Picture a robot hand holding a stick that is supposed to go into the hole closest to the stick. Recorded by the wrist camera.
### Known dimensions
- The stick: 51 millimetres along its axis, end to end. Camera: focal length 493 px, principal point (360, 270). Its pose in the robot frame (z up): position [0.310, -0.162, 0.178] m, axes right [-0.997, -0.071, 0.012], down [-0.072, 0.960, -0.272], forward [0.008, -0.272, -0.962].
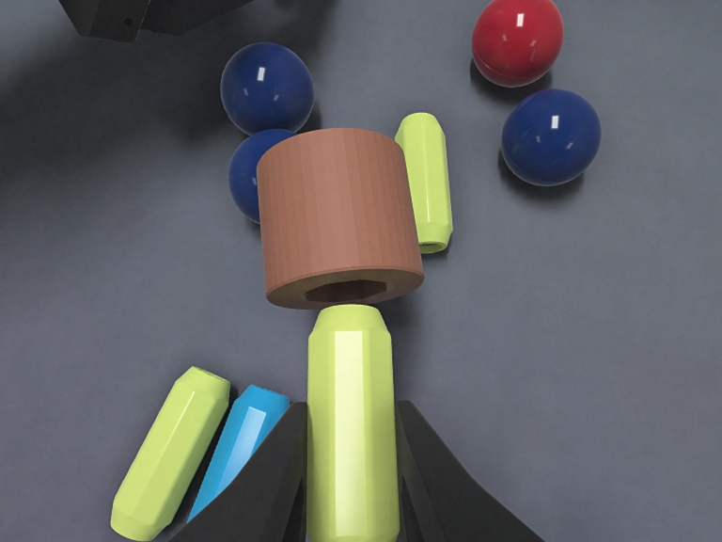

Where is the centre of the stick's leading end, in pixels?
(349, 311)
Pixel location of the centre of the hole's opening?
(346, 291)
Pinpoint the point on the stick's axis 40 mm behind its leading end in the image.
(353, 502)
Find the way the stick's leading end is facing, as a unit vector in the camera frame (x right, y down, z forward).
[-0.03, -0.94, 0.33]
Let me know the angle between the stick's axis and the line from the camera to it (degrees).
75°
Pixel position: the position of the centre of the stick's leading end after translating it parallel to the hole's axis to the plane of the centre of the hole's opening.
(347, 290)
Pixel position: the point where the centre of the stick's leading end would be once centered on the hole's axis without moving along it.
(348, 313)
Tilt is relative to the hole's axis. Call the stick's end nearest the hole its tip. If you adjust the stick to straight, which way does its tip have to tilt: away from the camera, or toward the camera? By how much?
Toward the camera, 4 degrees
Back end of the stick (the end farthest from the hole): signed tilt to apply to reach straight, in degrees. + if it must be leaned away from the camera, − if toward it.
4°
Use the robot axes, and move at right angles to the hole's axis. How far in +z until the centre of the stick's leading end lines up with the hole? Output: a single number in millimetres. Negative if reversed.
-1.7
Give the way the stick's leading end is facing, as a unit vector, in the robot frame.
[0.10, -0.99, -0.06]
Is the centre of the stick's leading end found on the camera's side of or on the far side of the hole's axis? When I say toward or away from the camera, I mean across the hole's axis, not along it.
Camera's side
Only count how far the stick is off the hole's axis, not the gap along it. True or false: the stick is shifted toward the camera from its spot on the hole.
True
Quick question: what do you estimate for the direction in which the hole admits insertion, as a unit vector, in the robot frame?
[0.19, -0.98, 0.00]
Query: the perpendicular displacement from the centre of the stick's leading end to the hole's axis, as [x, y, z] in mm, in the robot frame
[0.2, 0.0, -1.7]
